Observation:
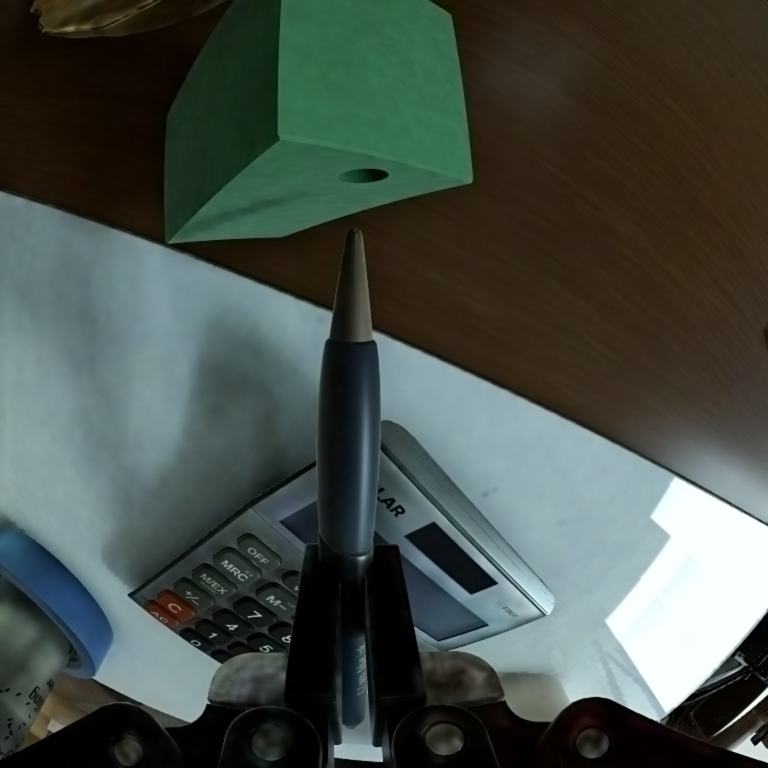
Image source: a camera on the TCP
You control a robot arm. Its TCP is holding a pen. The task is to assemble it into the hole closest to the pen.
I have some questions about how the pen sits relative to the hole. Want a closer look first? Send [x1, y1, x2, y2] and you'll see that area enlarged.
[170, 120, 520, 470]
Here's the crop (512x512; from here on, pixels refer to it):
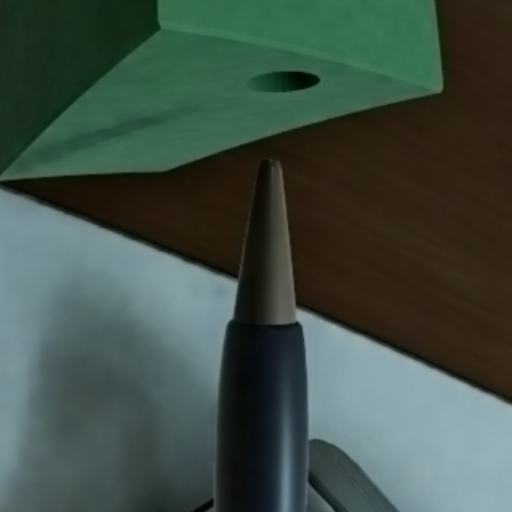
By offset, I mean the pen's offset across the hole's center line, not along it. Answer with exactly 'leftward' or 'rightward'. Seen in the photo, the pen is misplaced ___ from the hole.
leftward
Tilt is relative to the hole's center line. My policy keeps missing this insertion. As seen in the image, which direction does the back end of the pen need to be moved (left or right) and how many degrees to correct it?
Right, 6.6 degrees
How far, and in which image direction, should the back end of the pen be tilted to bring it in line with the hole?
6.6° to the right
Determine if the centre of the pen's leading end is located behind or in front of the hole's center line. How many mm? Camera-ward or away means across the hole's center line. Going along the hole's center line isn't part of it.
behind, 3 mm
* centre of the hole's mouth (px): (282, 82)
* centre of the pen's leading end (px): (270, 158)
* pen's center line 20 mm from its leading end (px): (261, 352)
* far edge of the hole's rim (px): (282, 92)
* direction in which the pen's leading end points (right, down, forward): [0.06, -0.96, -0.26]
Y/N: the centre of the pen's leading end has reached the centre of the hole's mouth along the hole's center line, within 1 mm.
no
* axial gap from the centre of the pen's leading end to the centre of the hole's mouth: 7 mm
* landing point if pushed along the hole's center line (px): (266, 90)
